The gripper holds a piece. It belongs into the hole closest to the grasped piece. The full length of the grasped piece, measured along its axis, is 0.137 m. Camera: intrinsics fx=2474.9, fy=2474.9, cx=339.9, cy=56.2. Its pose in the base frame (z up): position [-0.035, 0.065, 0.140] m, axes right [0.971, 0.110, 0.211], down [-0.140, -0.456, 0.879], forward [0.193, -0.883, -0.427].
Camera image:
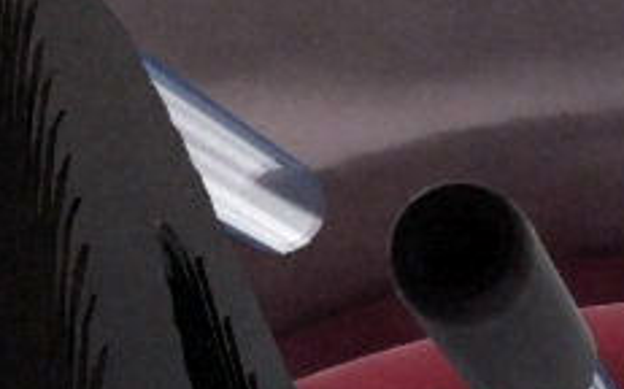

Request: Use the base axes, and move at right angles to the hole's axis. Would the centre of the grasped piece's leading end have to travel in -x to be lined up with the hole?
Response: no
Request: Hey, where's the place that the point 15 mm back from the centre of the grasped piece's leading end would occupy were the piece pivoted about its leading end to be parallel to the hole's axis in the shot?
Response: [200, 105]
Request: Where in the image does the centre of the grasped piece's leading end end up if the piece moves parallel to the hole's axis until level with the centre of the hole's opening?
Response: [333, 273]
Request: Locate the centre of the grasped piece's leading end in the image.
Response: [280, 205]
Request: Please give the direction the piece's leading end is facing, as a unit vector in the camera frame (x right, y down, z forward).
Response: [0.25, 0.23, 0.94]
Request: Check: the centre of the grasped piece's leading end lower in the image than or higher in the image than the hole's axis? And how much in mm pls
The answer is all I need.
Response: lower, 1.2 mm
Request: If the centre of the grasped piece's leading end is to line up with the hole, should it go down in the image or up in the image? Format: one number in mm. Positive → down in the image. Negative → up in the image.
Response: -1.2
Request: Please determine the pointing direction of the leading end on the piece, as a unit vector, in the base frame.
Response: [0.39, -0.91, -0.15]
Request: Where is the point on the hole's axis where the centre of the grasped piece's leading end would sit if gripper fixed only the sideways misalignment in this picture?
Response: [408, 173]
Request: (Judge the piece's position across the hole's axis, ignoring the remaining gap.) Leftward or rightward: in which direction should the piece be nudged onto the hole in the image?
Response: Rightward
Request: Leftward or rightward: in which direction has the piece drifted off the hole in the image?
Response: Leftward
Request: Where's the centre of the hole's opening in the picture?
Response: [454, 243]
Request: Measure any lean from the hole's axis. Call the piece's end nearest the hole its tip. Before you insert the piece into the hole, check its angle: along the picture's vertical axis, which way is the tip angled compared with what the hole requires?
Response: Up
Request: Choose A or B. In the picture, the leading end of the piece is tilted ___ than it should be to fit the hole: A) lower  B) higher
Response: B
